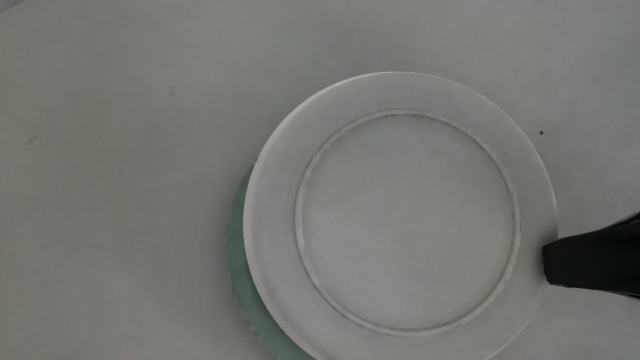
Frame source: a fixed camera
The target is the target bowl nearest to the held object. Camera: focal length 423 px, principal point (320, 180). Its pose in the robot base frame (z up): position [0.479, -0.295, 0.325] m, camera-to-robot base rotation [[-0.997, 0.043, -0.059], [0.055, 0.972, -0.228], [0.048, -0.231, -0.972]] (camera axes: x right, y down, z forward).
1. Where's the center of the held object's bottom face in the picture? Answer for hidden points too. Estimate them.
(399, 220)
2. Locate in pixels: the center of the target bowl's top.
(366, 240)
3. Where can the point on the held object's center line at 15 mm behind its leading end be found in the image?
(404, 219)
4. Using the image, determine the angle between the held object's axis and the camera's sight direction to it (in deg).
12
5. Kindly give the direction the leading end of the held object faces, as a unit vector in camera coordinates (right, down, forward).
[-0.02, 0.14, 0.99]
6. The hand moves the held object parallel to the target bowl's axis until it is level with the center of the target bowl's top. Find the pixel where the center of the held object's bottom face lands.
(388, 227)
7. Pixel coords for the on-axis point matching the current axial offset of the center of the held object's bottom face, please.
(375, 235)
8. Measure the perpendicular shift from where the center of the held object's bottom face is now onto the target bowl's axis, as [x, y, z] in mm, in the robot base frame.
[15.2, 8.2, 0.0]
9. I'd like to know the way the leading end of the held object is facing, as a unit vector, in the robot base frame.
[-0.03, -0.09, -1.00]
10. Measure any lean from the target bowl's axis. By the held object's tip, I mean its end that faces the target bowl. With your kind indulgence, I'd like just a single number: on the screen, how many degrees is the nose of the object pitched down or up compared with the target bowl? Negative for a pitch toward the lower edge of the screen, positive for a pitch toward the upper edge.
+5°
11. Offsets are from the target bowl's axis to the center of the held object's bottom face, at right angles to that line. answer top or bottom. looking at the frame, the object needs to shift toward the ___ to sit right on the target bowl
bottom
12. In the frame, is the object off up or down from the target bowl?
up
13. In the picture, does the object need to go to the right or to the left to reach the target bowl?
It needs to go to the left.
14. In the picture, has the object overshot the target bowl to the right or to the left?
It has overshot to the right.
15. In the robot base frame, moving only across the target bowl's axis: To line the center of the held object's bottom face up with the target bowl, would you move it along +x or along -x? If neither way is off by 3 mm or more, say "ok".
+x
